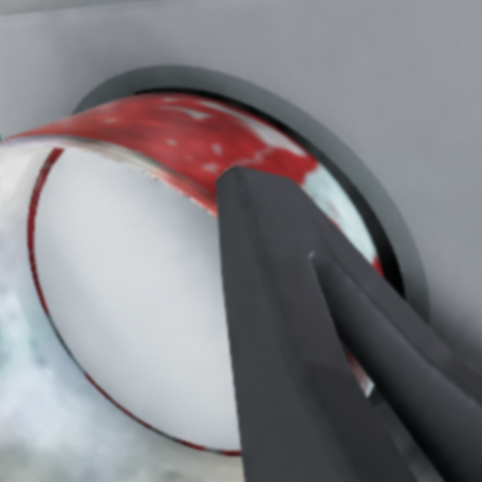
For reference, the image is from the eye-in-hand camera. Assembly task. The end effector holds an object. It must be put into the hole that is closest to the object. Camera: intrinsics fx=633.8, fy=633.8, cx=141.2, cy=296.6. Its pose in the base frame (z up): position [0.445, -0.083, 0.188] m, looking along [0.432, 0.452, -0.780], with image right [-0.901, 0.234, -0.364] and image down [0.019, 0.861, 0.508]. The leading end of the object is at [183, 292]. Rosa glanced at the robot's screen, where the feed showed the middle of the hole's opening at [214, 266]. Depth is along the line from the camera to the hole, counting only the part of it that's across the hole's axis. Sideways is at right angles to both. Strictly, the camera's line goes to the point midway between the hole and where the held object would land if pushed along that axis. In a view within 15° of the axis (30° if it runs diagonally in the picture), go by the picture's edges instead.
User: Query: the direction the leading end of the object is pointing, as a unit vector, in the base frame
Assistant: [-0.16, 0.09, -0.98]
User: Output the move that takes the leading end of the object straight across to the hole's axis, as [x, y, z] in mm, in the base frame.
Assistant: [0.3, 1.7, -0.3]
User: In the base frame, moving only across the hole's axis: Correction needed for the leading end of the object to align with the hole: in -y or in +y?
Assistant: +y
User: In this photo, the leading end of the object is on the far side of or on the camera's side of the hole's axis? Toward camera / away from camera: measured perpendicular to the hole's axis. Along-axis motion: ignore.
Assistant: camera's side
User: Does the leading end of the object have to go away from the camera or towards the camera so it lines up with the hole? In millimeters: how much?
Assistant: 1.4 mm away
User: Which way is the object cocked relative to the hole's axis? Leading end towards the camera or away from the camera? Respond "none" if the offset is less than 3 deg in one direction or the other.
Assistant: away
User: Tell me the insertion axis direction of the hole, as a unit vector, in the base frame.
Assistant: [-0.31, -0.13, -0.94]
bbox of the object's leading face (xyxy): [30, 91, 389, 453]
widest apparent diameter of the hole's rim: 386 px
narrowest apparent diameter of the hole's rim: 251 px
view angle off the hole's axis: 50 deg
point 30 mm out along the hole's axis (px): [135, 350]
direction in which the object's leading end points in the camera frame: [0.52, -0.42, 0.74]
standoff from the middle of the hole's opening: 12.3 mm
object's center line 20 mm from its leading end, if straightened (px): [127, 351]
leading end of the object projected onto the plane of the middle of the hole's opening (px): [213, 259]
